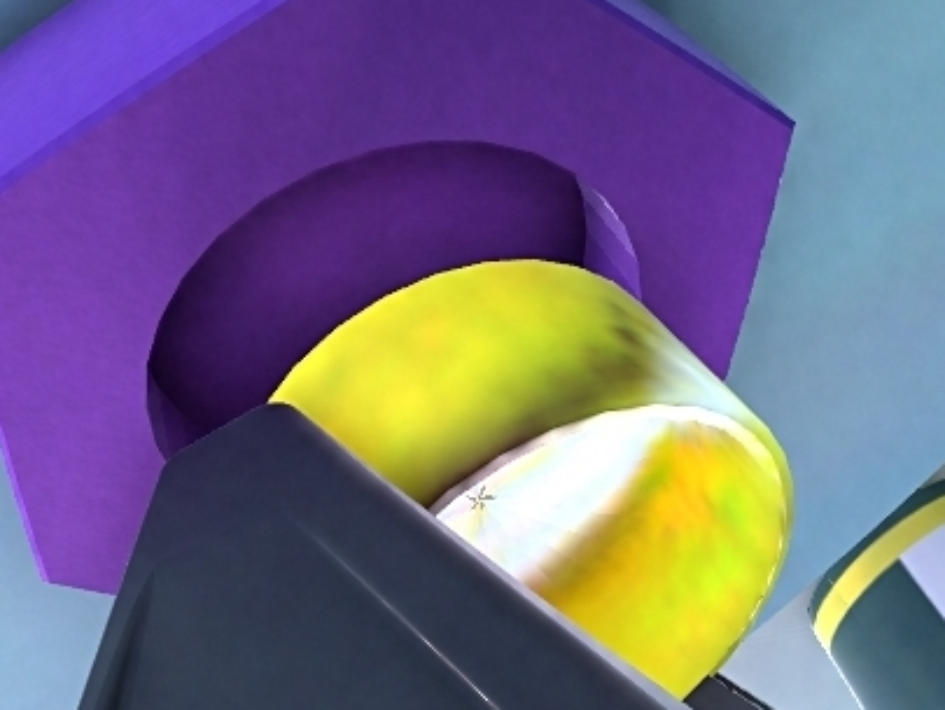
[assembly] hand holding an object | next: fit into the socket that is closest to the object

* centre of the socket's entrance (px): [406, 371]
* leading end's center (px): [464, 479]
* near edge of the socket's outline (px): [314, 170]
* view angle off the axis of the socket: 44°
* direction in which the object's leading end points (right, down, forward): [-0.38, -0.40, 0.83]
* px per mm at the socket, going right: 13.0
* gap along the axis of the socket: 5.8 mm
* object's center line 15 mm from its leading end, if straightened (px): [535, 629]
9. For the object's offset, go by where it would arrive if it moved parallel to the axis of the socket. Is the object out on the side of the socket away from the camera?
Yes
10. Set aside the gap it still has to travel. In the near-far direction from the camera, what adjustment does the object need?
Move it nearer the camera.
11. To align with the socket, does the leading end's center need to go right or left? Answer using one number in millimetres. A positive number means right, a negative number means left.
-0.6
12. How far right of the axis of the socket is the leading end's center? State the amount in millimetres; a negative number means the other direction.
+0.6
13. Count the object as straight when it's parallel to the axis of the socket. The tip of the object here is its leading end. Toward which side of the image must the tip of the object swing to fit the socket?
Right
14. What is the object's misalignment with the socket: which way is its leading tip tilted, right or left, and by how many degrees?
Left, 7 degrees
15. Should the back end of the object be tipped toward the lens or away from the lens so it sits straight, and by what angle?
Away from the lens, 7°
